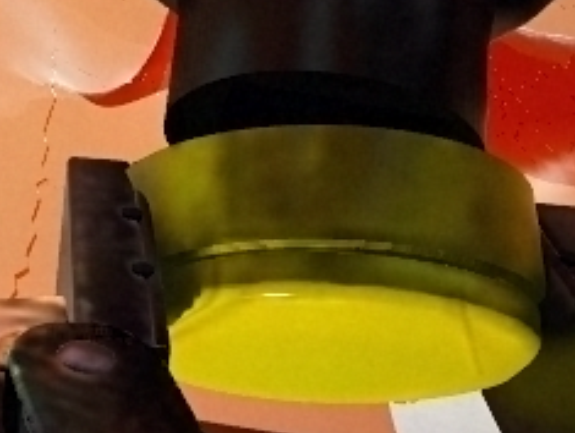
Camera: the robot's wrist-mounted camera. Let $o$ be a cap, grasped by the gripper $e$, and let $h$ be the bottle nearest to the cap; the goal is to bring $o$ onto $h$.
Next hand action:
Swing the cap's back end 6° left and 5° closer to the camera, pivoting on its leading end. Then slide it straight on.
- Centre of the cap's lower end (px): [318, 202]
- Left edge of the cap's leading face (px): [114, 198]
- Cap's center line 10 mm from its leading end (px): [322, 302]
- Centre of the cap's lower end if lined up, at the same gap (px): [316, 202]
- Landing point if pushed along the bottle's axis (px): [322, 146]
